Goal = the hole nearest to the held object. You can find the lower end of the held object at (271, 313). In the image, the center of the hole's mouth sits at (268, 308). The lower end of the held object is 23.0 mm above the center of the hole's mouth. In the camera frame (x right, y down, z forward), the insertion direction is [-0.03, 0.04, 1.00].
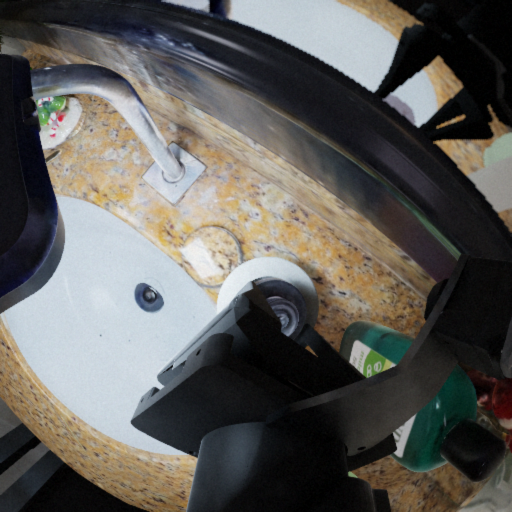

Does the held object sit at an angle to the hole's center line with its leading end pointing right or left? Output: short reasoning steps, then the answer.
Leading end at (271, 313)
10 mm back along its center line: (275, 317)
If it were straight, that would be at (272, 316)
The difference has a component of 3.4 px right
At about 1.52 px/mm, that's 3.4 / 1.52 = 2.2 mm
Its rear end leans asin(2.2 / 10) = 13° that way, so its leading end points left
Final answer: Left
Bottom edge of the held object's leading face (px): (270, 346)
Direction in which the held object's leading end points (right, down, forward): [-0.26, -0.03, 0.97]
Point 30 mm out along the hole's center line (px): (272, 315)
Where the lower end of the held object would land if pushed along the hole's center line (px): (268, 308)
